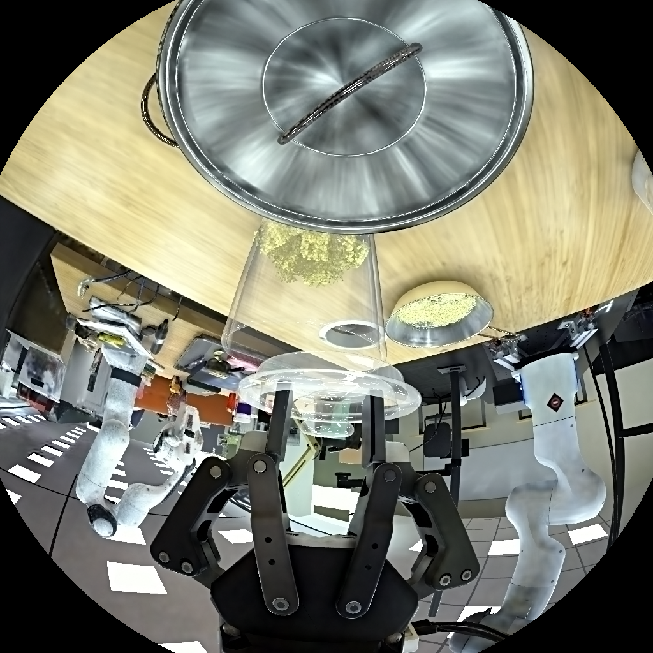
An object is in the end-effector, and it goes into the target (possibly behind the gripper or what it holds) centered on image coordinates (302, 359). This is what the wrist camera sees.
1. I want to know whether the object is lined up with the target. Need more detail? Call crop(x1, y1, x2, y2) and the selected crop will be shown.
crop(210, 230, 550, 570)
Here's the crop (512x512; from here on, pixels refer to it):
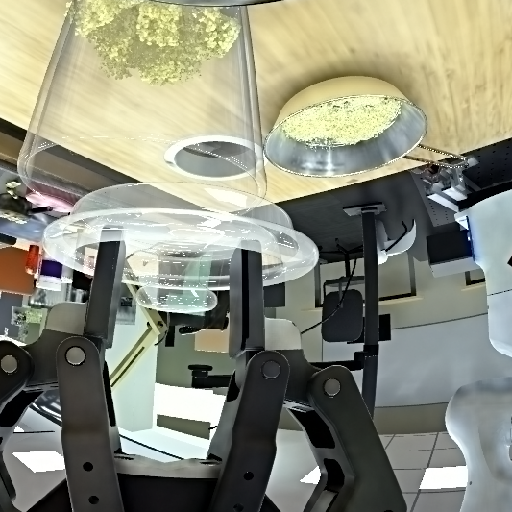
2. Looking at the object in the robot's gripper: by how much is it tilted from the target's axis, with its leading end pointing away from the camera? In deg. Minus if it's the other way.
3
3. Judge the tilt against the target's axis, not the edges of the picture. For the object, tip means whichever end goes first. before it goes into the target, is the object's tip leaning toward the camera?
no
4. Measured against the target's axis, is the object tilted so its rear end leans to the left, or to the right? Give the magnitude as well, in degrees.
1 degree left
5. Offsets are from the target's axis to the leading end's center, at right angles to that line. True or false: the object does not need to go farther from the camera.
True
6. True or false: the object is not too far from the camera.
False
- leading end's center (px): (181, 225)
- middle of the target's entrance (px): (140, 195)
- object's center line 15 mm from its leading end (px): (178, 267)
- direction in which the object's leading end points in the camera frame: [0.07, -0.86, 0.51]
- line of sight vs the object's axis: 72 degrees
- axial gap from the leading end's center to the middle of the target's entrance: 9 mm
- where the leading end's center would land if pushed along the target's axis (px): (182, 201)
